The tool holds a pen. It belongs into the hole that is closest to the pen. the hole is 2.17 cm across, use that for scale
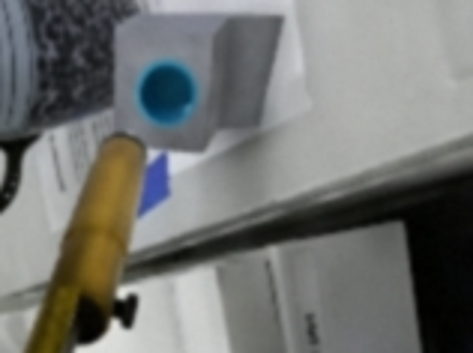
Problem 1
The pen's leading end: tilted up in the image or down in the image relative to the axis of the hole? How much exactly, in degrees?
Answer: 1° up
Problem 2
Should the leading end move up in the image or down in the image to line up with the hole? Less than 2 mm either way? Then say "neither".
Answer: up
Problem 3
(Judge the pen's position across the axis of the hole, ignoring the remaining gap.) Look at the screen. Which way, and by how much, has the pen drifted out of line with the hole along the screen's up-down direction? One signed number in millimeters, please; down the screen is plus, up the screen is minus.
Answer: +9.2 mm
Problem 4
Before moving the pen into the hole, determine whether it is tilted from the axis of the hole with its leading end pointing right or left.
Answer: left
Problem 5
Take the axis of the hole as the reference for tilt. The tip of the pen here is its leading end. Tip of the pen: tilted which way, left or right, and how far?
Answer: 11° to the left
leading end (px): (128, 137)
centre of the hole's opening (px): (166, 94)
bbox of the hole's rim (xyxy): [140, 64, 193, 122]
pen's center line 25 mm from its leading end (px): (120, 163)
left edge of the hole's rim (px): (140, 91)
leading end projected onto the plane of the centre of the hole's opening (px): (146, 115)
